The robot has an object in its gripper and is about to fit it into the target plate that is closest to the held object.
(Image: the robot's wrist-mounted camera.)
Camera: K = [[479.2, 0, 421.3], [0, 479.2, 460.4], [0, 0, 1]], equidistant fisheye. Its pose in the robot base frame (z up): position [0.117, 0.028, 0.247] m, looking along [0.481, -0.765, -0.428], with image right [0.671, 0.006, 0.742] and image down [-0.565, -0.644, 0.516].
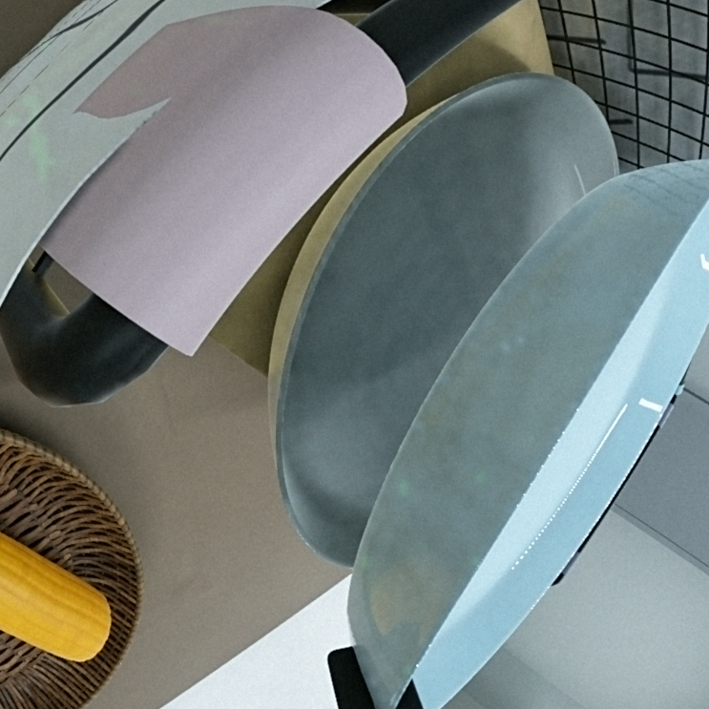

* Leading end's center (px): (544, 437)
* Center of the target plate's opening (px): (503, 349)
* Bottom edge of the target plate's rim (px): (386, 561)
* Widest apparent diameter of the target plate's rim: 526 px
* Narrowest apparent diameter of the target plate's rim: 265 px
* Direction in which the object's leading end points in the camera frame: [-0.74, -0.53, 0.40]
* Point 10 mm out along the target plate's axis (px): (527, 362)
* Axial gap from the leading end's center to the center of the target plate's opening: 0.0317 m
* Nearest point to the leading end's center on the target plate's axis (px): (582, 392)
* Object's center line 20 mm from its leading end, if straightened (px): (601, 472)
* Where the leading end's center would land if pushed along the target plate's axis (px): (462, 388)
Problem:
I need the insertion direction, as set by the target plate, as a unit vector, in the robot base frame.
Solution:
[0.00, 0.00, -1.00]
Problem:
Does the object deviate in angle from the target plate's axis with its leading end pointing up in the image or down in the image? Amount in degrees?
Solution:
Up, 1.1 degrees
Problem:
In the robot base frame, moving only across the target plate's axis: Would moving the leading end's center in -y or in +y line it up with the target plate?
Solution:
+y
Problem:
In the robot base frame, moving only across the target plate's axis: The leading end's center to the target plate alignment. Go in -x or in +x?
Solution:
+x
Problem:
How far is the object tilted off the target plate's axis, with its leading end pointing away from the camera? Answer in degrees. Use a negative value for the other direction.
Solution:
-1.3
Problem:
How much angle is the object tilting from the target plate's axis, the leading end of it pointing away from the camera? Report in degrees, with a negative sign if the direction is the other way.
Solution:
-1.3
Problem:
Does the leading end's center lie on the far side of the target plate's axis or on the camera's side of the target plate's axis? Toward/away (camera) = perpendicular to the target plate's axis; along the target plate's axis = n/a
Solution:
Camera's side
